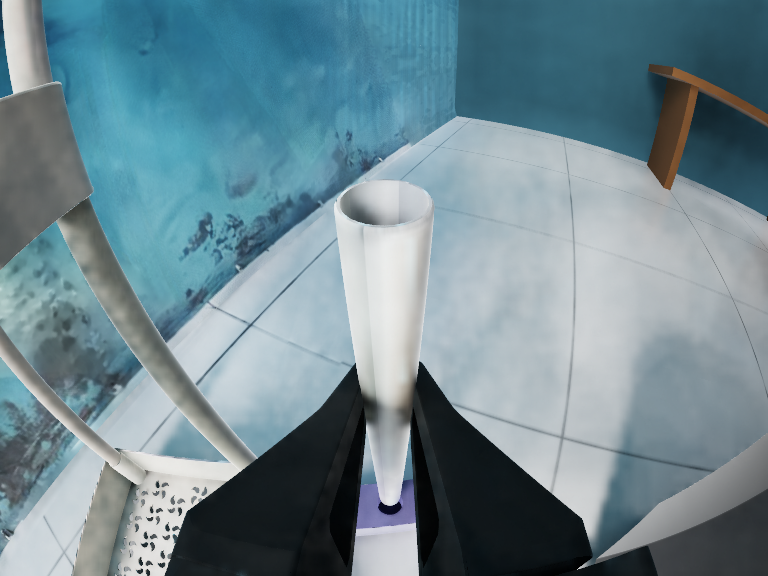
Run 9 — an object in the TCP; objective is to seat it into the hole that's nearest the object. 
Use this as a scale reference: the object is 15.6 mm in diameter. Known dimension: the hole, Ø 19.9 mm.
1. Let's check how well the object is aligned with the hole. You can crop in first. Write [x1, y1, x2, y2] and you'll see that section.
[320, 440, 420, 540]
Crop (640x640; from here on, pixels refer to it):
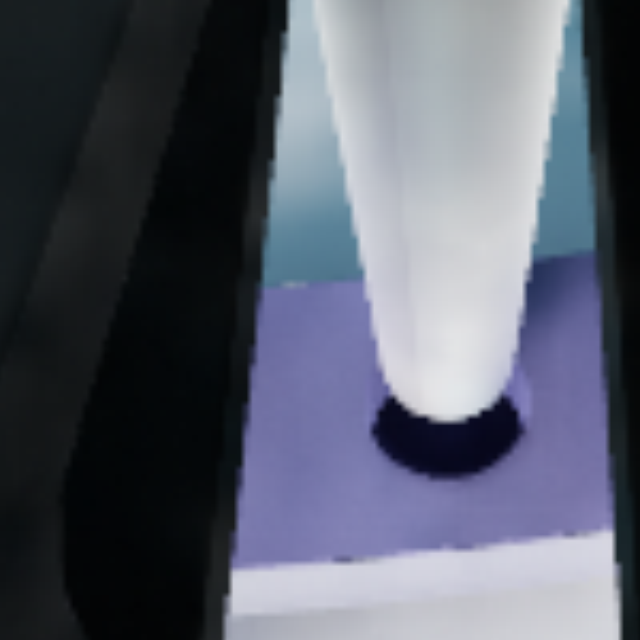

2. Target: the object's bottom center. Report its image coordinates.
[447, 359]

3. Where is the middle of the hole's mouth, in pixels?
[446, 402]

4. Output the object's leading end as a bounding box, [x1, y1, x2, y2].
[382, 299, 512, 419]

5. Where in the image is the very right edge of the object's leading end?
[512, 358]

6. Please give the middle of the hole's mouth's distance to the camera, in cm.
27.6 cm

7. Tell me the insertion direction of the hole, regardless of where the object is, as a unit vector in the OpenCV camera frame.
[0.02, 0.75, 0.66]

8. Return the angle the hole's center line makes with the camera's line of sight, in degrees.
12 degrees

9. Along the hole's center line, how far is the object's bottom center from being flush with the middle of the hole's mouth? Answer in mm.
Unclear from nearly end-on: probably 0 to 6 mm. A side view would settle it.

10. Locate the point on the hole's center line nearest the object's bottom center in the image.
[446, 400]

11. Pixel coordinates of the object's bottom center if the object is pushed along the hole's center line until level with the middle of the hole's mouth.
[447, 360]

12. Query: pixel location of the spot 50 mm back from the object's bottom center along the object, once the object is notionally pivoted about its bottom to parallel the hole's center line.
[444, 249]

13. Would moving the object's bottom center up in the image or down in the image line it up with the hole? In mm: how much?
down, 5.4 mm

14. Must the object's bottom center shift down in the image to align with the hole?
yes

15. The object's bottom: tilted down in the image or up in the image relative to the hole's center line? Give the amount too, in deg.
up, 4 degrees
